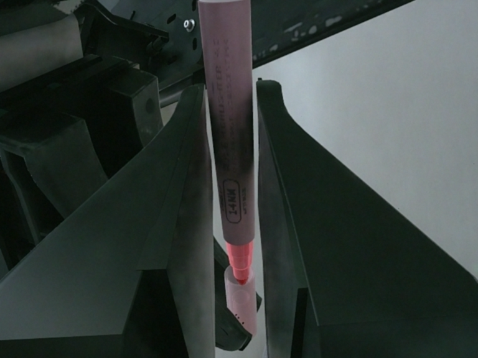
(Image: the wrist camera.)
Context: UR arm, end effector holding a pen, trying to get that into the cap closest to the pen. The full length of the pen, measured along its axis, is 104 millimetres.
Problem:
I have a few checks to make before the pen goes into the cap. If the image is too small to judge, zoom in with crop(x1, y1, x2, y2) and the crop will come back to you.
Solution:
crop(180, 230, 290, 340)
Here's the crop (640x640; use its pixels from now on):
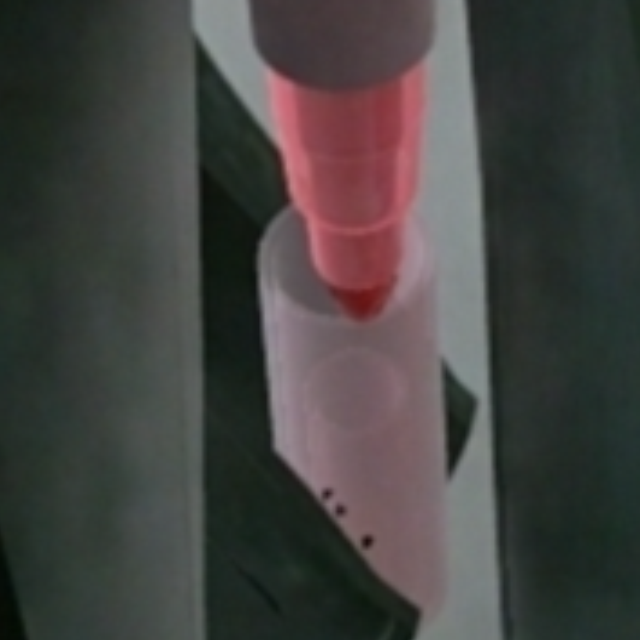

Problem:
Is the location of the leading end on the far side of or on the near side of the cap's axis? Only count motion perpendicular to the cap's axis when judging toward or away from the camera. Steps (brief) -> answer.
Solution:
Leading end at (361,318), cap at (346,254)
Gap along the axis ≈ 2.9 mm
Pushed straight in, it lands at (362,345)
Its miss has a component of 91.8 px to the near side
Scale that way ≈ 11.73 px/mm
Offset = 91.8 / 11.73 = 7.8 mm
=> near side

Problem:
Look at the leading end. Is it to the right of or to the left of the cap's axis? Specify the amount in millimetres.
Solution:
right, 0.7 mm

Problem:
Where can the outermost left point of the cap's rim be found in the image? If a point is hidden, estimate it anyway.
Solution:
(270,259)

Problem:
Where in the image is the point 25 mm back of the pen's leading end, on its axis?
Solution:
(343,46)

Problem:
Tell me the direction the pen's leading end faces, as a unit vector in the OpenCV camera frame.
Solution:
[0.05, 0.83, 0.56]

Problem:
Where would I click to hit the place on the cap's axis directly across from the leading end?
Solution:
(345,227)

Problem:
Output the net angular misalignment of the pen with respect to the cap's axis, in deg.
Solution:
1°
